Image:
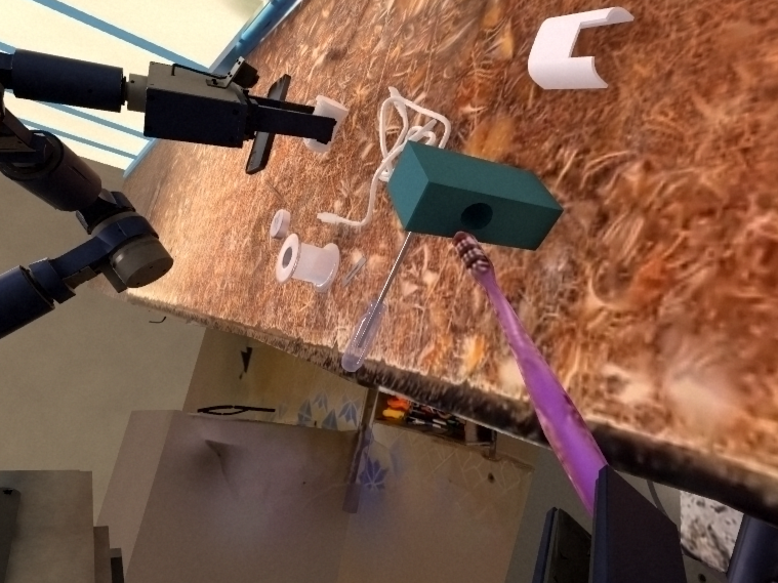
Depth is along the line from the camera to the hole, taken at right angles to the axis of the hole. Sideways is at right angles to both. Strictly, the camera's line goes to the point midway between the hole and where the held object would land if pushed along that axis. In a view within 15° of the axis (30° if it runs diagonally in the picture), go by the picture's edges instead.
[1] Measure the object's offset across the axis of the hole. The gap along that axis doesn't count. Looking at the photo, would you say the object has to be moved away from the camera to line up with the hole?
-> No
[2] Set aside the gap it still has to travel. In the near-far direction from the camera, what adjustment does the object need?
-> Move it nearer the camera.
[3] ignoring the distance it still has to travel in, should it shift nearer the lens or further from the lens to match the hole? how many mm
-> nearer the lens, 1.5 mm
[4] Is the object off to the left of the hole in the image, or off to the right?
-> It's off to the left.
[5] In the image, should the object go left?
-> No
